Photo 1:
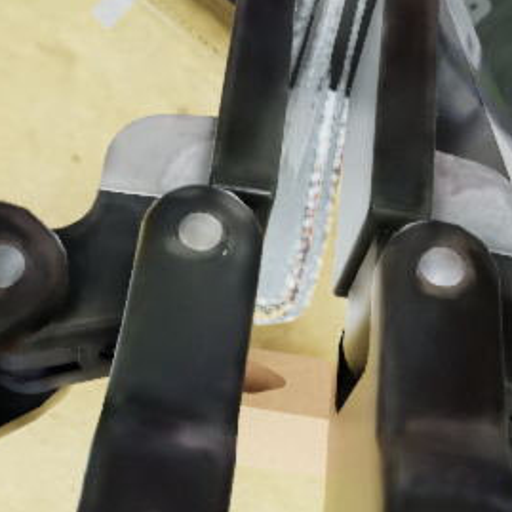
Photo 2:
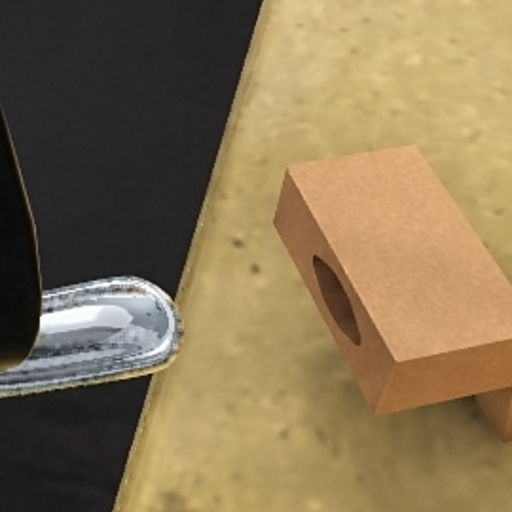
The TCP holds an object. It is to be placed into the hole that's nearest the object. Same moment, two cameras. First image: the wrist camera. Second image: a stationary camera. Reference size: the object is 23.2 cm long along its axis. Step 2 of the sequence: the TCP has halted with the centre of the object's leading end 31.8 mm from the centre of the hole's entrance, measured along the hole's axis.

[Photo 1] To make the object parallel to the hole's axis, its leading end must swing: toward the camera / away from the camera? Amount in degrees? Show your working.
Leading end at (248, 319)
50 mm back along its center line: (297, 139)
If it were straight, that would be at (298, 138)
The difference has a component of 1.3 px toward the camera
At about 4.49 px/mm, that's 1.3 / 4.49 = 0.3 mm
Its tail end leans asin(0.3 / 50) = 0° that way
Answer: 0°
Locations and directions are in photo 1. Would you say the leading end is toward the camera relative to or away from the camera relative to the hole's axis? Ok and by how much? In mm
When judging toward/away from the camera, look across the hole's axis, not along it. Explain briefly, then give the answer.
Photo 1: leading end at (248, 319), hole at (238, 375)
Photo 2: leading end at (180, 315), hole at (335, 299)
Let g be the gap along the axis, d the offset away from photo 1's camera, and s the offset to the right in photo 1
s ≈ -1.1 mm
In photo 1 it looks 10.8 mm out along the axis: 0.52 g + 0.85 d = 10.8
In photo 2 it looks 26.3 mm out along the axis: 0.91 g + 0.36 d + 0.2 s = 26.3
Solving: g = 31.8 mm, d = -6.8 mm
Answer: Toward, 6.8 mm
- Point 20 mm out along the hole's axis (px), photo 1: (252, 326)
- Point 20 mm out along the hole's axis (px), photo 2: (234, 318)
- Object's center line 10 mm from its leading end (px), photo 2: (124, 325)
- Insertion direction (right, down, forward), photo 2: [0.95, -0.17, 0.24]
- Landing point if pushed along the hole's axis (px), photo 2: (348, 283)
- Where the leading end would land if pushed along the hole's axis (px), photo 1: (226, 399)
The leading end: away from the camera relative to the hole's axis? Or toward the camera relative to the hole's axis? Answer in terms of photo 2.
Toward
